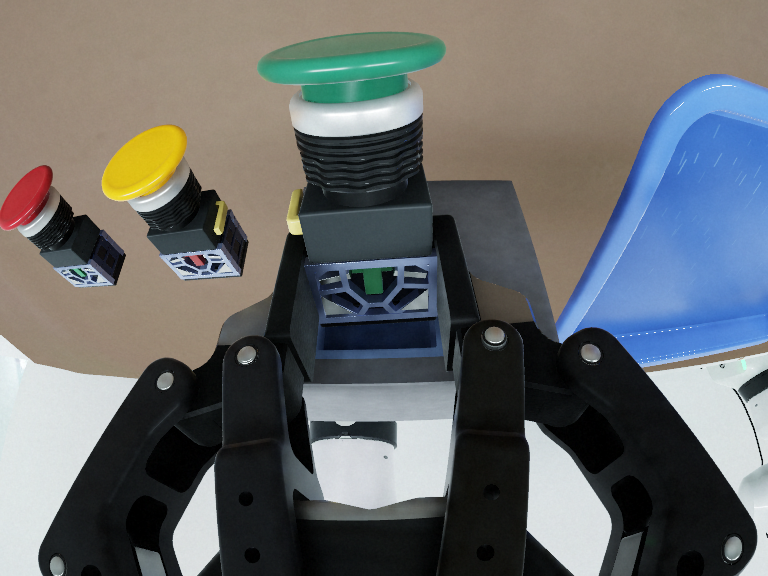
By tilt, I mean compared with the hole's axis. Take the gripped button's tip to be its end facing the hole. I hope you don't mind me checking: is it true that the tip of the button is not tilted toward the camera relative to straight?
No
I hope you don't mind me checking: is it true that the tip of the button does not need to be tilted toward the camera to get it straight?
Yes
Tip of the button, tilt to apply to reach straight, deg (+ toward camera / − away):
-11°
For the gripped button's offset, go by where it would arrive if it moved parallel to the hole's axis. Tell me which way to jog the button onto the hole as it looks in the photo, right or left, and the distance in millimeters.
Left, 2 millimeters
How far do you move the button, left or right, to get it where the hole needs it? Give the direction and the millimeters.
2 mm left
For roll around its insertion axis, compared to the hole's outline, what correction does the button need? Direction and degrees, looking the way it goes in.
Clockwise 2°
